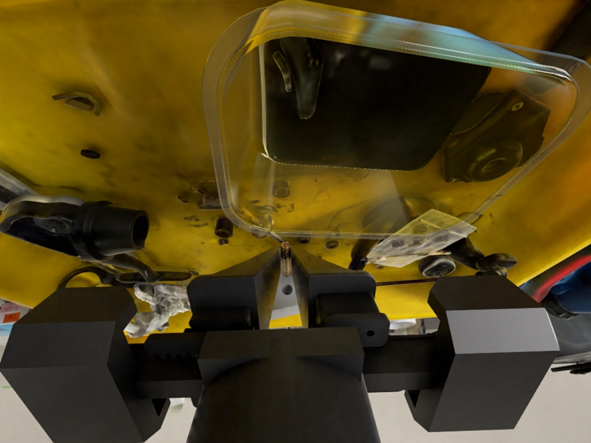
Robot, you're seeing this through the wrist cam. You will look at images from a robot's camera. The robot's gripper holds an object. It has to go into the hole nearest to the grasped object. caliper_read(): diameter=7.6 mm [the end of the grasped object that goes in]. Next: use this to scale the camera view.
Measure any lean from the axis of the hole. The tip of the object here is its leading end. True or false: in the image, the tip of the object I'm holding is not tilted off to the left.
True
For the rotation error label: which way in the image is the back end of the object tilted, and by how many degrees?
Left, 2°
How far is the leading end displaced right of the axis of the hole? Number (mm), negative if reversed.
0
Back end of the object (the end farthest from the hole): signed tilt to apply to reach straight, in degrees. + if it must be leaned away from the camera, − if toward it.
-11°
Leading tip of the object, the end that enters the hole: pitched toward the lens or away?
Toward the lens
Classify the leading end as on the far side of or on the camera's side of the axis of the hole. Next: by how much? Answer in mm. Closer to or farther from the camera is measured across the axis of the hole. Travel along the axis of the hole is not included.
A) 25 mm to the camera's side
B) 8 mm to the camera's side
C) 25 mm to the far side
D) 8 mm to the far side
D
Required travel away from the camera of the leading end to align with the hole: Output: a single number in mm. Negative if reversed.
-8
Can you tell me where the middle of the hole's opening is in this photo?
(287, 289)
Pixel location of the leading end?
(287, 273)
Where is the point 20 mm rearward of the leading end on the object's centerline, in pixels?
(286, 257)
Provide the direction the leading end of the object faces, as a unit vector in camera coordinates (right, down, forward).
[0.01, 0.72, 0.69]
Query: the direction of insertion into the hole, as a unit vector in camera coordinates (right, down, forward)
[-0.03, 0.58, 0.81]
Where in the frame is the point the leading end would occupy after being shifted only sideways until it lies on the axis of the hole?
(287, 283)
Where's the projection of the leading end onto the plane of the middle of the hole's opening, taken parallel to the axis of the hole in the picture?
(287, 279)
